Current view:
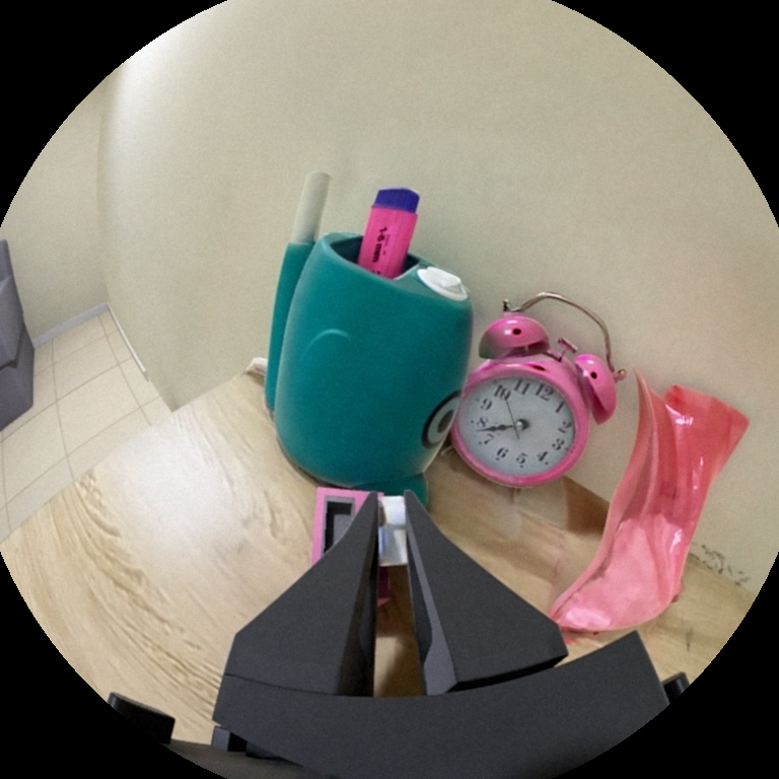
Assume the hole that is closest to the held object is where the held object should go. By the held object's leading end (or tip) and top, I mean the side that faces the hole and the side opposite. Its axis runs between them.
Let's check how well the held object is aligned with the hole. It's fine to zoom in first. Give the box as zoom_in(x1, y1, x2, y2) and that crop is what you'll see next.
zoom_in(270, 440, 490, 660)
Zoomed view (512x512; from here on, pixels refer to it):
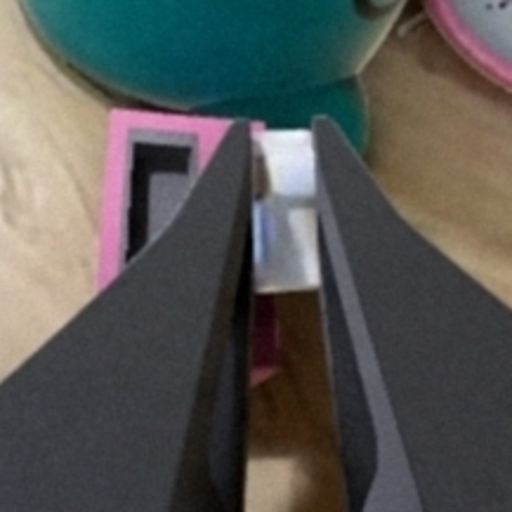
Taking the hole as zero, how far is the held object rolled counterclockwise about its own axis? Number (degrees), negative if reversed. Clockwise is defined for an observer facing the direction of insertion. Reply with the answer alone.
2
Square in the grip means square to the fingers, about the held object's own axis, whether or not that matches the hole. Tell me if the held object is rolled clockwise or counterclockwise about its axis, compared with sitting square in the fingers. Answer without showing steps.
Counterclockwise
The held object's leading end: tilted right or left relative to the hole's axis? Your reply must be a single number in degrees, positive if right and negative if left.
1
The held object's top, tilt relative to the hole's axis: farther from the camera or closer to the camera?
Closer
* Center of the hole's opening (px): (160, 209)
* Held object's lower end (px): (279, 216)
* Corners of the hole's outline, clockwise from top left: (133, 140), (192, 146), (191, 283), (124, 278)
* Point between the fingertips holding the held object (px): (282, 145)
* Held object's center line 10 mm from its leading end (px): (288, 204)
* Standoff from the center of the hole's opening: 9 mm
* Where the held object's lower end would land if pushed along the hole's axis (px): (268, 233)
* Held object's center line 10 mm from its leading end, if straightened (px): (294, 193)
